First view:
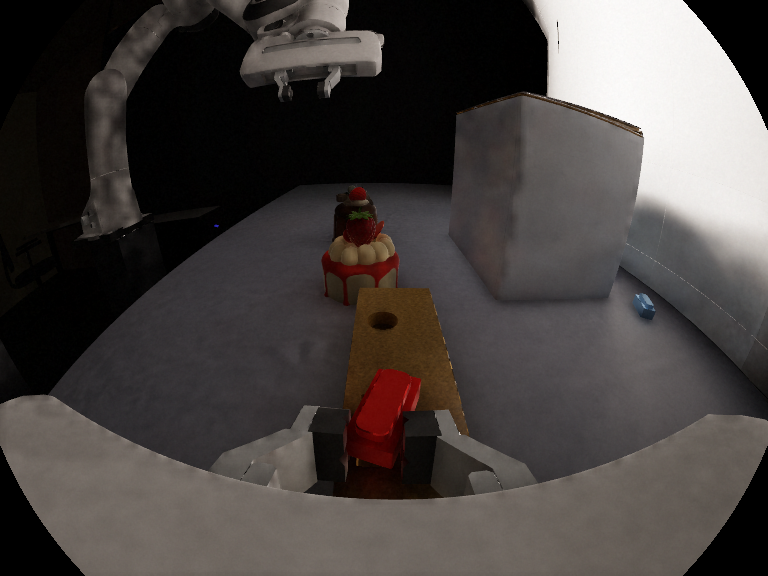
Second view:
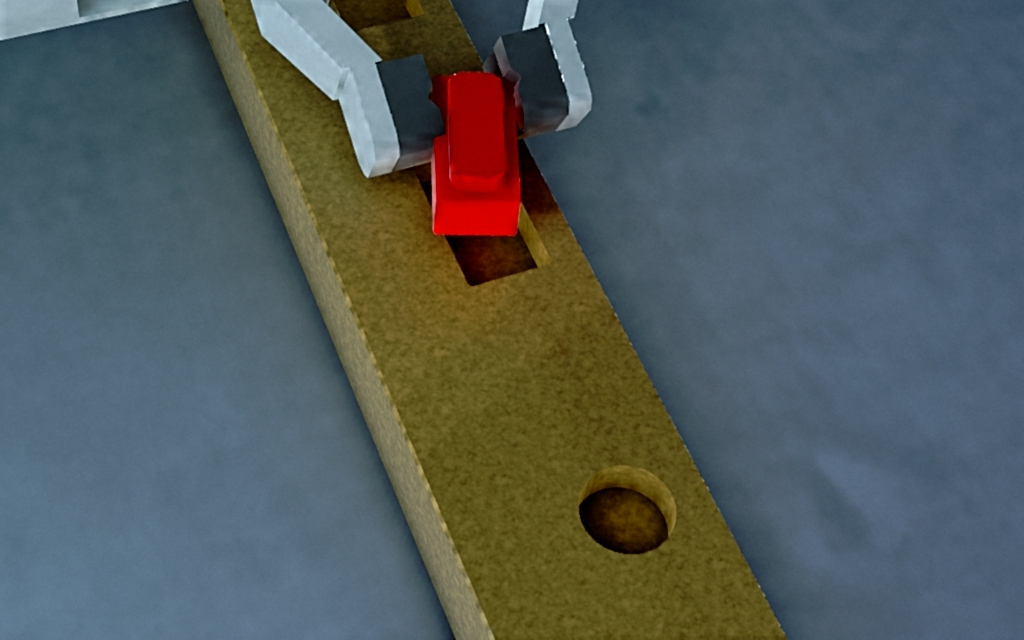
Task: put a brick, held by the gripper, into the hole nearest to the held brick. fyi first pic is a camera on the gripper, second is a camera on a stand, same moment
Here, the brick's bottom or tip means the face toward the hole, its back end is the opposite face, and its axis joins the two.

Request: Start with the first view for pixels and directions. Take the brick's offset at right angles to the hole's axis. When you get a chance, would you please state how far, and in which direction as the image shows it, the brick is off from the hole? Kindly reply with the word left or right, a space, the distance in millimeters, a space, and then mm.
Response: right 0.7 mm

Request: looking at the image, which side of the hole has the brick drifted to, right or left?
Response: right

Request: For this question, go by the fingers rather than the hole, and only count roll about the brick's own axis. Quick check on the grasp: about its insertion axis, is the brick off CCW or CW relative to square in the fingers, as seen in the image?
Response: CW

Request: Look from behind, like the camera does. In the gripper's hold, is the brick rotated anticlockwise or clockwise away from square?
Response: It's rotated clockwise by 18.9 degrees.

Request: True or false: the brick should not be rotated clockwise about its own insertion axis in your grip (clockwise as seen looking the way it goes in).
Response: True

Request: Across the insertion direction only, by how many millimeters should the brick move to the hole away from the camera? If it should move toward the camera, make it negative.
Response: +3.9 mm

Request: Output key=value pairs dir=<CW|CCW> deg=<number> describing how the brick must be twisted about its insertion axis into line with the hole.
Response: dir=CCW deg=20.0

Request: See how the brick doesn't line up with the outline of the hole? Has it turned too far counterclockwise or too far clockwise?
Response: clockwise

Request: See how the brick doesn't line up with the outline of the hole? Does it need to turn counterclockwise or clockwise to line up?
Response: counterclockwise
